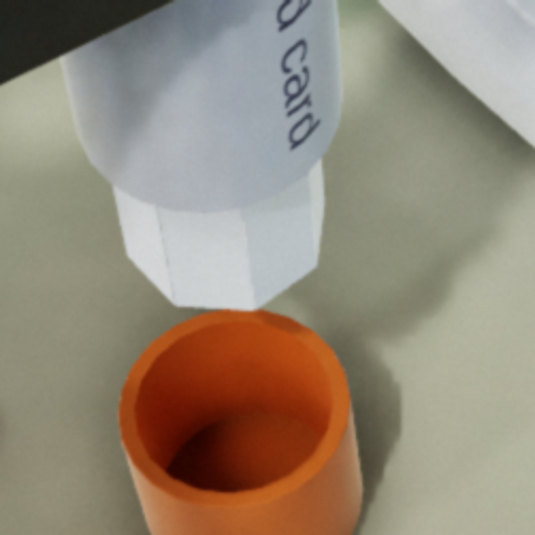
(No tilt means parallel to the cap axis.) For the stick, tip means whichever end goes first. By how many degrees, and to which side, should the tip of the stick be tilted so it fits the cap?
2° to the right
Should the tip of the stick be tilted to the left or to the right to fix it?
The tip should be tilted to the right.
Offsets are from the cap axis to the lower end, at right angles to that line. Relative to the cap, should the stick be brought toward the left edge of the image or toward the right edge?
It should be brought toward the left edge.
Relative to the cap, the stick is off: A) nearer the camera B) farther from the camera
B
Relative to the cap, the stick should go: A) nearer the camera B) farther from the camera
A
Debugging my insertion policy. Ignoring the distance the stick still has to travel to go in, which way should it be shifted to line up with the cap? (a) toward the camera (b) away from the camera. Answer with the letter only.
a
